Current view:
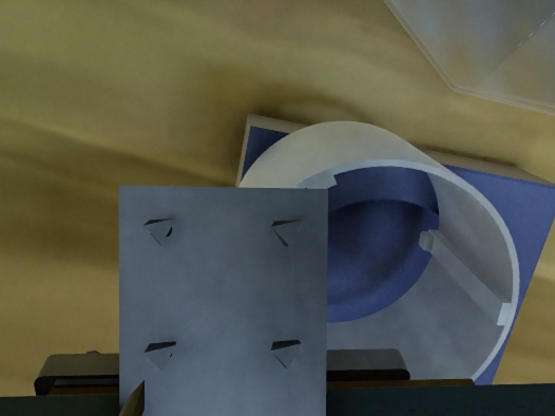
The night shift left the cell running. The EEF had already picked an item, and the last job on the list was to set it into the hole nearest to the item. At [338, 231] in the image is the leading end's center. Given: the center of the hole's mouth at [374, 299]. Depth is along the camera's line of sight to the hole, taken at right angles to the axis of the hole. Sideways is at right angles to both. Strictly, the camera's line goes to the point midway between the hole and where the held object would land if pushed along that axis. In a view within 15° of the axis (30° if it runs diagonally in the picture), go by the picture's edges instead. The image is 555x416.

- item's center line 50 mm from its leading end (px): [365, 288]
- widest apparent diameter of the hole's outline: 208 px
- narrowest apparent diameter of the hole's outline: 182 px
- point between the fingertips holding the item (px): [235, 266]
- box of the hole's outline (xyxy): [271, 199, 474, 387]
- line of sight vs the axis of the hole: 29°
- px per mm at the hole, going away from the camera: 2.2
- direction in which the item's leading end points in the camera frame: [-0.10, -0.37, 0.92]
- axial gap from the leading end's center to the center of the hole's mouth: 2.7 mm
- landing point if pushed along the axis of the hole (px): [337, 229]

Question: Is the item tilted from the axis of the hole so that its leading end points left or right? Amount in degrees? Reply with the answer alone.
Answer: right, 1°

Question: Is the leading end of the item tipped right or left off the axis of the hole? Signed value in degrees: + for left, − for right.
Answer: -1

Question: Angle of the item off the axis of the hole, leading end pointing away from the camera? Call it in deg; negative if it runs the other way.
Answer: -1

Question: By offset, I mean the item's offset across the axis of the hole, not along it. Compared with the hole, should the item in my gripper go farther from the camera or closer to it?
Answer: It should go farther from the camera.

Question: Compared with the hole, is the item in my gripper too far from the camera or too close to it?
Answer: It's too close to the camera.
